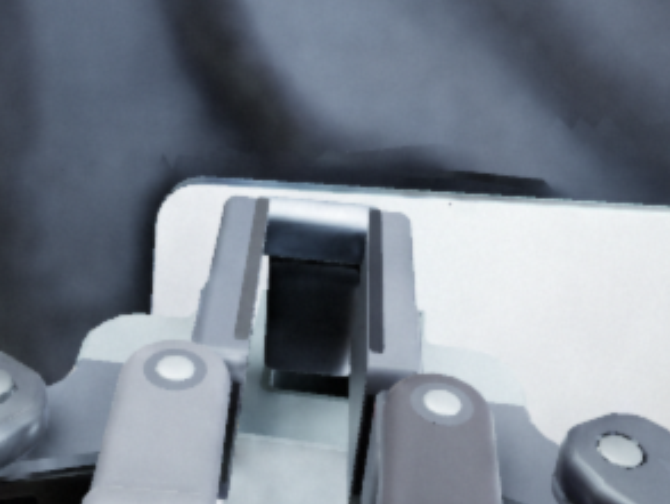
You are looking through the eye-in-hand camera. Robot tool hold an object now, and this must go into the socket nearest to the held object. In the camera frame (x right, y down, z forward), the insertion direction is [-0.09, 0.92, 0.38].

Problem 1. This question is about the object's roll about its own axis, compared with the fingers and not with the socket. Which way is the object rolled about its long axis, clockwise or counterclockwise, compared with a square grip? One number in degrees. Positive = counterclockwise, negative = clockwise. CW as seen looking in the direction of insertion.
-1
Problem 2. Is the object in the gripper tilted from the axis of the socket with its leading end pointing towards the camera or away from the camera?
towards
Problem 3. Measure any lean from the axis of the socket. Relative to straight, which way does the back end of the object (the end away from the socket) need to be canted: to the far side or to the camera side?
Camera side
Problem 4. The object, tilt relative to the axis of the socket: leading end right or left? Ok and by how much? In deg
right, 1°
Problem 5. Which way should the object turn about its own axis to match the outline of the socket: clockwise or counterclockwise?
clockwise
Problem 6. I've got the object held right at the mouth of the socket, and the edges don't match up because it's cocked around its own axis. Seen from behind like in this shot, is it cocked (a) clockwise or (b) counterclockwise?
b
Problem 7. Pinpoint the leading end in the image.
[307, 359]
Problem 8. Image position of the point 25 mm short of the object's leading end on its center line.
[319, 211]
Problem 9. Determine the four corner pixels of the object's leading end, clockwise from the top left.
[266, 337], [352, 344], [351, 381], [261, 373]
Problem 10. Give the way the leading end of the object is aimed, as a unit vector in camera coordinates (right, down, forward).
[-0.08, 0.94, 0.34]
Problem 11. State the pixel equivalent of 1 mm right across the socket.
6.7
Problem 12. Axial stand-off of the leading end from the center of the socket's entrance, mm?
2.1 mm
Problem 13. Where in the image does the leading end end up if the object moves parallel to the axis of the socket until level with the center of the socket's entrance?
[306, 370]
